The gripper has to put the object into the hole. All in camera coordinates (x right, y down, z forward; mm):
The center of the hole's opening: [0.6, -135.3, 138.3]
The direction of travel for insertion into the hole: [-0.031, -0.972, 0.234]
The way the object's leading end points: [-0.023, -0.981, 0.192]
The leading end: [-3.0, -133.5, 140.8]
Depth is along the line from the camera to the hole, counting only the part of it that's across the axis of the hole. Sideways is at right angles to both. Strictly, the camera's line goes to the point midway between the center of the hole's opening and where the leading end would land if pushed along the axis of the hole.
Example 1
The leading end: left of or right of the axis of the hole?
left
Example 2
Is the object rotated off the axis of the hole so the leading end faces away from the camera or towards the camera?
towards
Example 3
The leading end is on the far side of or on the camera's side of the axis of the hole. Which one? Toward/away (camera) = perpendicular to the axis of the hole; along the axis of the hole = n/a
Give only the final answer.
far side
